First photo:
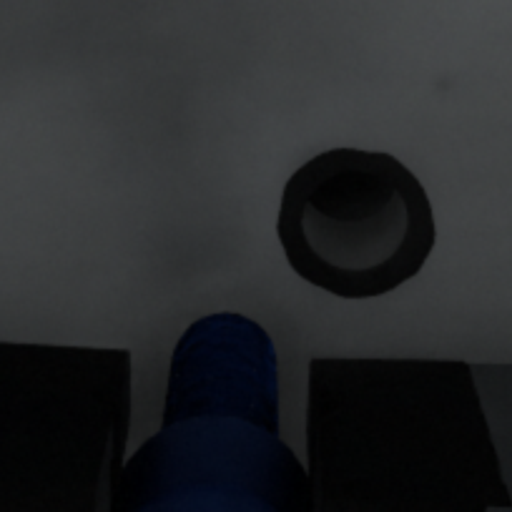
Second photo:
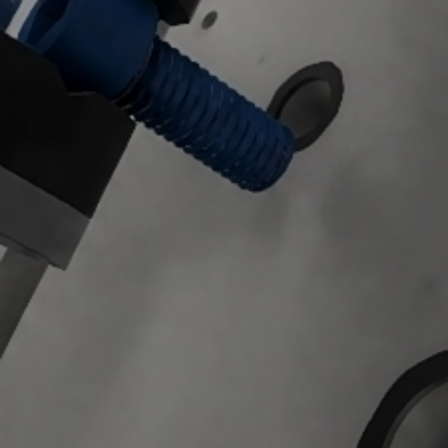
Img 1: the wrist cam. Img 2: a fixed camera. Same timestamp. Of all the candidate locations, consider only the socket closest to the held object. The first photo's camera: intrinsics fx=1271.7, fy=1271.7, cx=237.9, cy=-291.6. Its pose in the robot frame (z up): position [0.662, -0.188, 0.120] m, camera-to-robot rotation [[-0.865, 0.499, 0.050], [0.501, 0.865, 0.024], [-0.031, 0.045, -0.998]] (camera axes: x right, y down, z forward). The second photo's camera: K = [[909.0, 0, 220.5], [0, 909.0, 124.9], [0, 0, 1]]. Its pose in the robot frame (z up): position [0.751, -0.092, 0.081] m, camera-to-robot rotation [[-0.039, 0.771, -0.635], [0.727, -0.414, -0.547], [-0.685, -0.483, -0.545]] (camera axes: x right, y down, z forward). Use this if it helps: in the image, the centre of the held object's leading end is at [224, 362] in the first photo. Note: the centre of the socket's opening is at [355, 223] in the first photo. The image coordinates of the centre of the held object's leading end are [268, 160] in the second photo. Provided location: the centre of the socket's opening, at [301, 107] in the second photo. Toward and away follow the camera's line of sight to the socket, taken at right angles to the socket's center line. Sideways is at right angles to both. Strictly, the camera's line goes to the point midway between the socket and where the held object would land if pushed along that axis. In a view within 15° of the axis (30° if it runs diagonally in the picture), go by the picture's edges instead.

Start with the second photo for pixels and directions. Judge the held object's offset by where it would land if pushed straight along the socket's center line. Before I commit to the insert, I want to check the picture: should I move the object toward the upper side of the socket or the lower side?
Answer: Move it toward the upper side in the picture.

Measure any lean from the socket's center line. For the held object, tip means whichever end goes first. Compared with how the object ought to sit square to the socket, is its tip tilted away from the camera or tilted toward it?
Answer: Toward it

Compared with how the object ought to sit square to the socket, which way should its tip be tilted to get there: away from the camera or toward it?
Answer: Away from the camera

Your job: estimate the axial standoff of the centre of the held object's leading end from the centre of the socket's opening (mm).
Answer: 8 mm

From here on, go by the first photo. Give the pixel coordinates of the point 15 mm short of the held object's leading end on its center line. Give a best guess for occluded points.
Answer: [217, 470]

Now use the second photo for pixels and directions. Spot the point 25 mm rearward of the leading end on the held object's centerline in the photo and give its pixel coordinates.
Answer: [78, 32]

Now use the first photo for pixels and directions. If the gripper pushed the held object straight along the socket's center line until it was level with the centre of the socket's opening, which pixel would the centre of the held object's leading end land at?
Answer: [228, 311]

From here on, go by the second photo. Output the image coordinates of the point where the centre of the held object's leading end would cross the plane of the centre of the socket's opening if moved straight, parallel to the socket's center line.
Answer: [312, 191]

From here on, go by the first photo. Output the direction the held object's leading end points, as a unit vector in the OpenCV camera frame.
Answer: [0.02, 0.04, 1.00]

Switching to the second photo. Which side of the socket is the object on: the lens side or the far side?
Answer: the lens side
